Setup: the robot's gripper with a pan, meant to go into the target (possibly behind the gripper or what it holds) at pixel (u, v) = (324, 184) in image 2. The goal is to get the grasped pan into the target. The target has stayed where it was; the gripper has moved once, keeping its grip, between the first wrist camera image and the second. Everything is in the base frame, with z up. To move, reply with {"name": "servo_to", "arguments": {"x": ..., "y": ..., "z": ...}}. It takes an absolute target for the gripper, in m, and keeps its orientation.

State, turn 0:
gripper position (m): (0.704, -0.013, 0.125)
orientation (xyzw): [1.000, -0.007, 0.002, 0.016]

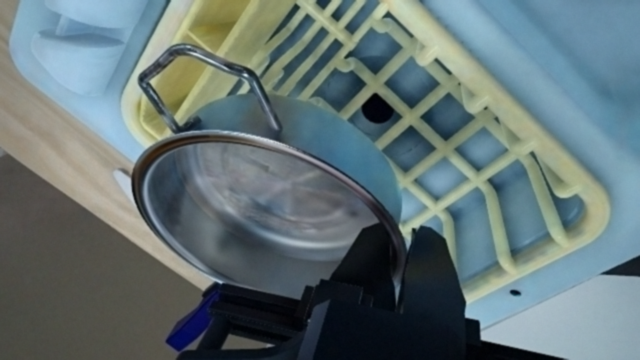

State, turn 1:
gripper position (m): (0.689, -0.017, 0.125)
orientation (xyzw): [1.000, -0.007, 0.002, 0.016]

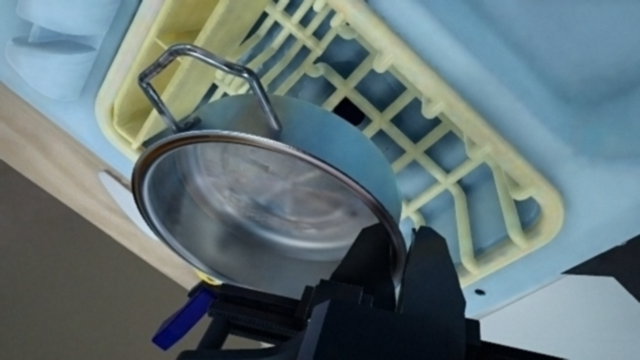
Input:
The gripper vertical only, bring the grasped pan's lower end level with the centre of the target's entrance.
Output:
{"name": "servo_to", "arguments": {"x": 0.689, "y": -0.017, "z": 0.107}}

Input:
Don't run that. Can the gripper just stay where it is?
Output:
{"name": "servo_to", "arguments": {"x": 0.689, "y": -0.017, "z": 0.125}}

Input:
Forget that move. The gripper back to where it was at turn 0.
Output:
{"name": "servo_to", "arguments": {"x": 0.704, "y": -0.013, "z": 0.125}}
